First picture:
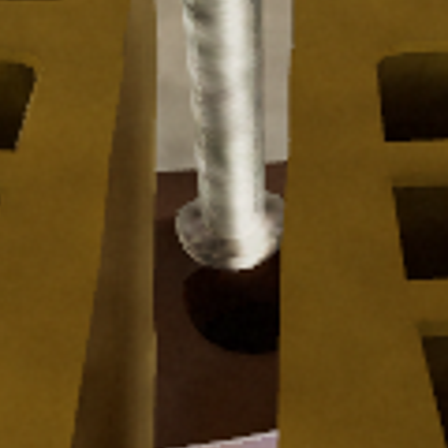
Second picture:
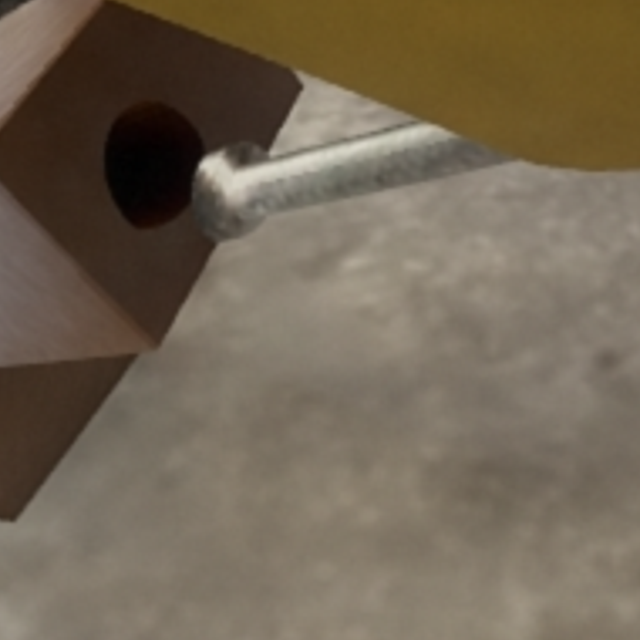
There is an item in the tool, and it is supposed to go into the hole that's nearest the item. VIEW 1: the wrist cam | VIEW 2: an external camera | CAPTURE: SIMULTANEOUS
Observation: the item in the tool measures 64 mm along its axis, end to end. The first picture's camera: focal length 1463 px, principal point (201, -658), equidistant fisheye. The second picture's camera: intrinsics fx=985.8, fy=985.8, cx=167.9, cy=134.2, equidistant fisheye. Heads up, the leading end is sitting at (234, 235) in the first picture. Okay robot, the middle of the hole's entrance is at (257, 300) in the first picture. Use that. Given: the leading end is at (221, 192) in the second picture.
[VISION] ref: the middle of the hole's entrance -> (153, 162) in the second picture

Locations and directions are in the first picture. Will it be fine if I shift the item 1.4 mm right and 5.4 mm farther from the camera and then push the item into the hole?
Not yet. That move goes the wrong way. Shift the item 1.4 mm right and 5.4 mm closer to the camera. Then guide it straight in.
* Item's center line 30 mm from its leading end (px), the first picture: (227, 73)
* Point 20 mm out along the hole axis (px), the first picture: (251, 219)
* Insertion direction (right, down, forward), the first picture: [0.06, 0.84, 0.55]
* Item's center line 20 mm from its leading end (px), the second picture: (409, 148)
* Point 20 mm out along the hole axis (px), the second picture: (329, 103)
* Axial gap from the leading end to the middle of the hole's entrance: 3.3 mm
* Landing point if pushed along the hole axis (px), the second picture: (196, 199)
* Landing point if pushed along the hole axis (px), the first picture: (236, 248)
